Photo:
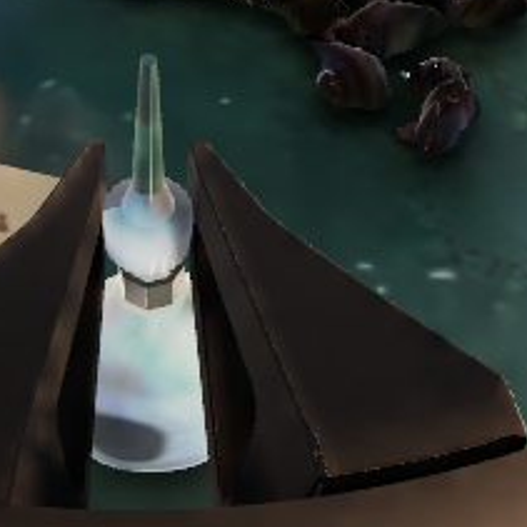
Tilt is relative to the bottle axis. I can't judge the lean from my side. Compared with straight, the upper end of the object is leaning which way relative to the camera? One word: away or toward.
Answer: toward
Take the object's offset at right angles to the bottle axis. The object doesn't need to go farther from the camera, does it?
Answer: No, it doesn't.
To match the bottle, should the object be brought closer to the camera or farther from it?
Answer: Closer
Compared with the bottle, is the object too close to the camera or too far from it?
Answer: Too far
